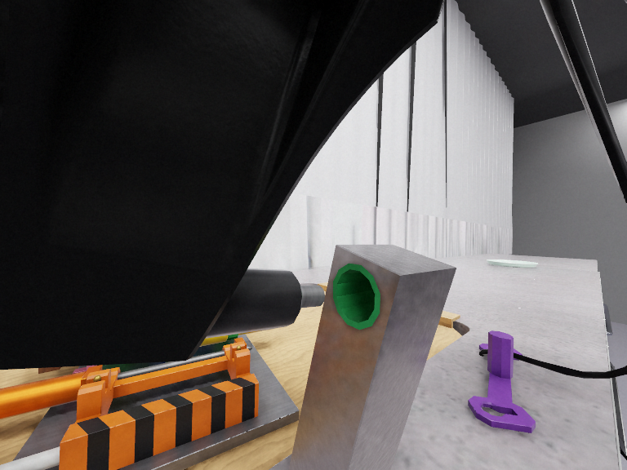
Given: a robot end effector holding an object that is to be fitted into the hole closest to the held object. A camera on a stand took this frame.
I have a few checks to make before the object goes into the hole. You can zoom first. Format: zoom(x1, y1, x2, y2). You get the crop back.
zoom(220, 180, 440, 400)
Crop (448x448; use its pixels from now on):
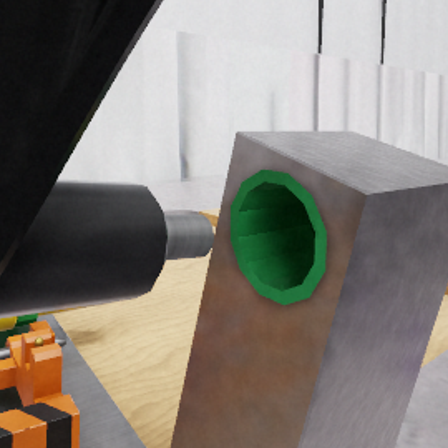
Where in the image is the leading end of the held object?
(201, 235)
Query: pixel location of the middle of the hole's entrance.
(273, 235)
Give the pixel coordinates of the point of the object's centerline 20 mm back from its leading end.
(74, 241)
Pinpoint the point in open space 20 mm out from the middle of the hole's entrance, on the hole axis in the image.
(172, 254)
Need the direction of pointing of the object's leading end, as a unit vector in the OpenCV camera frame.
[0.76, 0.13, 0.64]
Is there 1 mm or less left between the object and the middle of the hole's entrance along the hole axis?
no
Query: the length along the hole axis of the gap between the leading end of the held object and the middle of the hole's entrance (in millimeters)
14.8 mm
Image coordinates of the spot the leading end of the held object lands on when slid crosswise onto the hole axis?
(201, 248)
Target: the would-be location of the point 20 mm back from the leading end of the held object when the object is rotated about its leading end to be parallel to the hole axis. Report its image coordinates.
(69, 257)
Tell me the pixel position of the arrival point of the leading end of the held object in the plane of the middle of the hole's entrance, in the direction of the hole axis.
(272, 223)
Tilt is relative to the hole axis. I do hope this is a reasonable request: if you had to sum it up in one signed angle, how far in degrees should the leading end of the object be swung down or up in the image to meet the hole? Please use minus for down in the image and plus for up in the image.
+5°
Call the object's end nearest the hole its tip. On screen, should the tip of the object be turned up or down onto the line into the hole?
up
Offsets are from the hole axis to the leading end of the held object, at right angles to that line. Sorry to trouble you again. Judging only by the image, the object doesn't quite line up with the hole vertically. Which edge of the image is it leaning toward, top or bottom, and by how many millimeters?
Top, 1.8 mm
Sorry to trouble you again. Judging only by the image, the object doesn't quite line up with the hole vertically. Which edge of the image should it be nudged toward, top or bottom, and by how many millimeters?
Bottom, 1.8 mm
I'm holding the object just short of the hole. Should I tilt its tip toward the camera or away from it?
Toward the camera.
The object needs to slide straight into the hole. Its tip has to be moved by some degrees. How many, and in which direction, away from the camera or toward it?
5 degrees, toward the camera.
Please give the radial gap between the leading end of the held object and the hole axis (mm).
1.9 mm
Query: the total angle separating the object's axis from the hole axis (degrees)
7°
